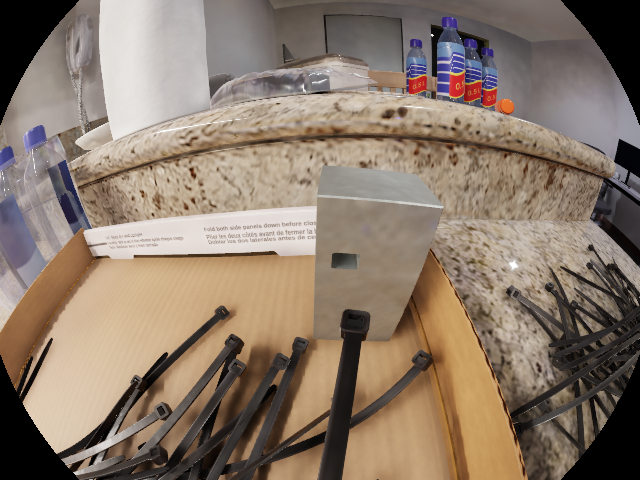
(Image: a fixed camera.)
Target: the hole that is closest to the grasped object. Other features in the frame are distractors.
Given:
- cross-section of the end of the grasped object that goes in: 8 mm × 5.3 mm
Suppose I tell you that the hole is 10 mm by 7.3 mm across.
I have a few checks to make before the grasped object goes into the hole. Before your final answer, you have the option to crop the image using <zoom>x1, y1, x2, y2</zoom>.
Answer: <zoom>240, 220, 500, 480</zoom>
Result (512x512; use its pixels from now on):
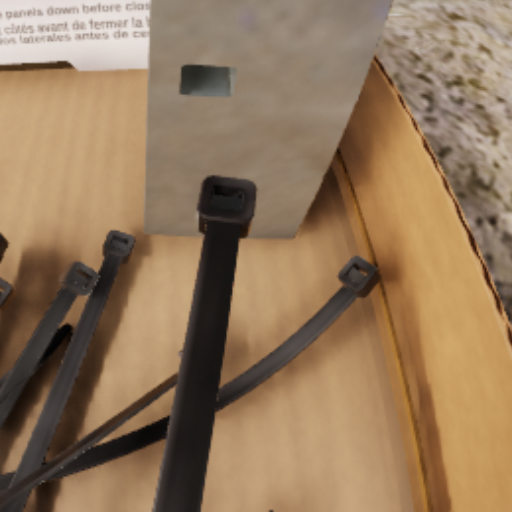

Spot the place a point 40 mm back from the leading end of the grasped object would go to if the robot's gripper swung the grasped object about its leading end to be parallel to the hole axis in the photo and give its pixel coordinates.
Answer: (231,488)

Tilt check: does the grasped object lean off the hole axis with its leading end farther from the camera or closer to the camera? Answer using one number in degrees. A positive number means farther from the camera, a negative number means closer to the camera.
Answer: 0

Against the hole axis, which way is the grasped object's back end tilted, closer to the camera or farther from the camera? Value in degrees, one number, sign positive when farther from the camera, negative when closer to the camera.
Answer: 0

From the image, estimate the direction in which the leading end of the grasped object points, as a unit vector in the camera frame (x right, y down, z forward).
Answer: [0.06, -0.57, 0.82]

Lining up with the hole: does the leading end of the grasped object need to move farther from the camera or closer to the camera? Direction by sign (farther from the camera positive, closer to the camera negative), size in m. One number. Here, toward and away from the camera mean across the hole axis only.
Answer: +0.002

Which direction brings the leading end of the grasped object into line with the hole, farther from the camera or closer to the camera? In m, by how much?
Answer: farther, 0.002 m

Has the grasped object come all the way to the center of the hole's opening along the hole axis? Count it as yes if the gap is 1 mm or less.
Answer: no

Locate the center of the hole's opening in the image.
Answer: (207,81)

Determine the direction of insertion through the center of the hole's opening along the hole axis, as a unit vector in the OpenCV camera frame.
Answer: [0.06, -0.57, 0.82]

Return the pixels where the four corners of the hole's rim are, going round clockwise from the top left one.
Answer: (181,63), (238,67), (232,98), (178,94)

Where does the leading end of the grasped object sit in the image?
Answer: (226,183)

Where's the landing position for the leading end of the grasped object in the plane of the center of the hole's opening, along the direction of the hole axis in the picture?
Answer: (220,72)

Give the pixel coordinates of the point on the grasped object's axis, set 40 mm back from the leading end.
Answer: (232,488)

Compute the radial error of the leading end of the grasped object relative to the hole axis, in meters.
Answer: 0.003 m
